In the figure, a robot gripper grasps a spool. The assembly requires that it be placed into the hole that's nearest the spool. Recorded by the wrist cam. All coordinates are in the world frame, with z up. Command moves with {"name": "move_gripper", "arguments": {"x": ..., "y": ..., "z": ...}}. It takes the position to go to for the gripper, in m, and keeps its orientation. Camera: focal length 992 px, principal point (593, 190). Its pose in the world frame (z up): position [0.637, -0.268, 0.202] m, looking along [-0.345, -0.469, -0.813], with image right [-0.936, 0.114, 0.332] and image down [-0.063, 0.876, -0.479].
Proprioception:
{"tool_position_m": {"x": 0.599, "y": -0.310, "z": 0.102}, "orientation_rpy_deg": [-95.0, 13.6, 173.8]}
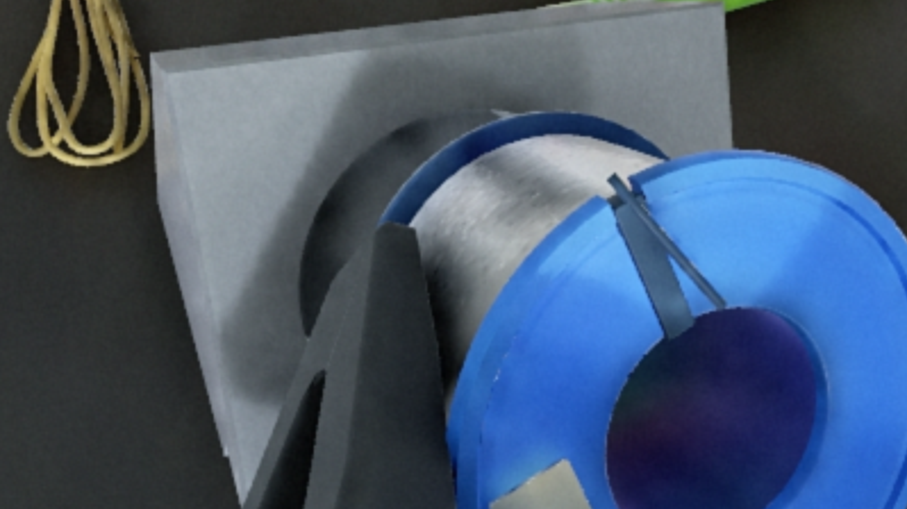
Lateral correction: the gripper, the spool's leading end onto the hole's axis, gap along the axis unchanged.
{"name": "move_gripper", "arguments": {"x": 0.600, "y": -0.307, "z": 0.100}}

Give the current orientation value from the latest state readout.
[-95.0, 13.6, 173.8]

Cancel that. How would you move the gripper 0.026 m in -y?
{"name": "move_gripper", "arguments": {"x": 0.599, "y": -0.336, "z": 0.102}}
